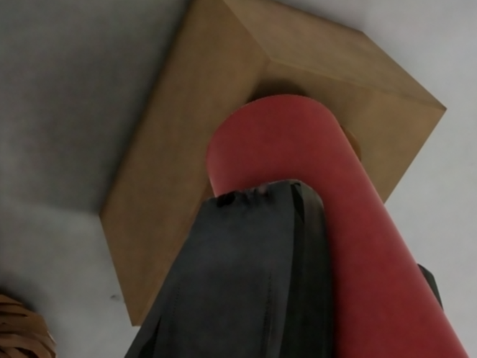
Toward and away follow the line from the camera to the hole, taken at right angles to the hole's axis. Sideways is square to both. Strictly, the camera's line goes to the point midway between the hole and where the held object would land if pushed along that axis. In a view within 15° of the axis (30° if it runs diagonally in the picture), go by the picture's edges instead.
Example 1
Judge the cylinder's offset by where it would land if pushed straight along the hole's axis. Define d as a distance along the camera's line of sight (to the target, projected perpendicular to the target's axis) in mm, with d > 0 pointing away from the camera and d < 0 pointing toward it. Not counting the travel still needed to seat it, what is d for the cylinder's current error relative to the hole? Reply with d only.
-16.0
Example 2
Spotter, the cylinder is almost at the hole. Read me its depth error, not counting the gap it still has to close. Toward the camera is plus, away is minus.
+16.0 mm
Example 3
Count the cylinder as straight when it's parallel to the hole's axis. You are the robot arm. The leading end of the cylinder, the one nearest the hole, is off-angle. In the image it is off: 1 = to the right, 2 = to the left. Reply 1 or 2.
1
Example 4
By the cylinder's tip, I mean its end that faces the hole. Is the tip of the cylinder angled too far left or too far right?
Too far right
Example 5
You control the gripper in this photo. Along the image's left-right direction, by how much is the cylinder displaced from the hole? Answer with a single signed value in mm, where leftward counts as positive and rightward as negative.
+2.0 mm
